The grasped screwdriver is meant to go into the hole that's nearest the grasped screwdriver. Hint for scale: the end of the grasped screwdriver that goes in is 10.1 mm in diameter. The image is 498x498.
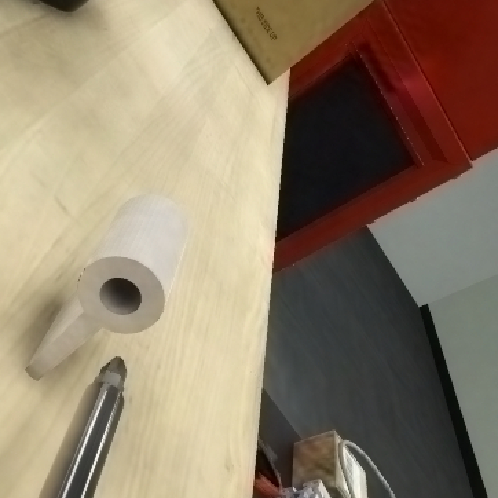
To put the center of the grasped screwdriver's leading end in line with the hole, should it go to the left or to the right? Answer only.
Left
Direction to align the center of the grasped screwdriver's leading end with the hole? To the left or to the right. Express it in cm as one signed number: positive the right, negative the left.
-0.63
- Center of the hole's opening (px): (120, 296)
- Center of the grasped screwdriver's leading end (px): (118, 360)
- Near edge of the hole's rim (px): (127, 279)
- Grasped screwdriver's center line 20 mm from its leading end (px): (98, 411)
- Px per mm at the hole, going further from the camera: 2.9
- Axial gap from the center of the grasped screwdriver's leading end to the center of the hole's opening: 2.78 cm
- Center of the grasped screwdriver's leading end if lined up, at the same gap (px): (95, 352)
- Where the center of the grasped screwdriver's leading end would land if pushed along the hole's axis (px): (140, 303)
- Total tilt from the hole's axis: 0°
